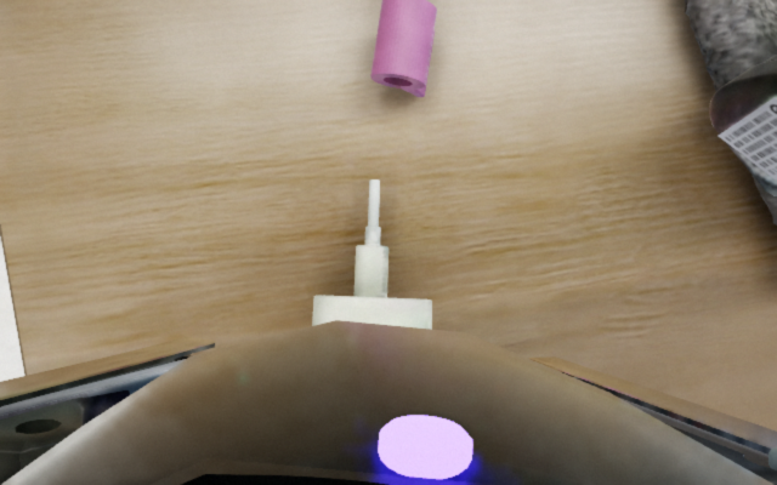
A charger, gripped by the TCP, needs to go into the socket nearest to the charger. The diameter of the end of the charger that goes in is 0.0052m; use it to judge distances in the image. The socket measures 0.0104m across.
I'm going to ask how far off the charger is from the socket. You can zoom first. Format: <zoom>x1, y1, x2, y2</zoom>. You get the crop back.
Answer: <zoom>260, 30, 540, 310</zoom>
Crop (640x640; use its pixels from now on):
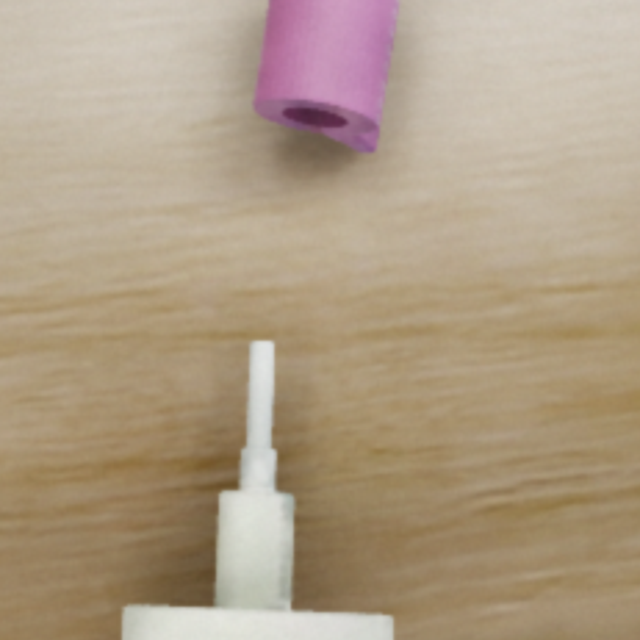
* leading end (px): (262, 344)
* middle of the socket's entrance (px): (315, 117)
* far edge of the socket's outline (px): (313, 125)
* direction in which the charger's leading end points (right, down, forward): [0.03, -0.98, 0.20]
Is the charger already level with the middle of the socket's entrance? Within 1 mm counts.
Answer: no
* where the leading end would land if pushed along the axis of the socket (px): (298, 111)
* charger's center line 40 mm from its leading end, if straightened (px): (223, 601)
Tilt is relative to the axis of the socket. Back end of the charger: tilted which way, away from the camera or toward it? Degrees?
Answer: Toward the camera, 15.1°
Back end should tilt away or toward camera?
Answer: away
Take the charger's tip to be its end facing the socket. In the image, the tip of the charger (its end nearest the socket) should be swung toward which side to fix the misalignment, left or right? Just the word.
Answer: right
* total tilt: 16.3 degrees
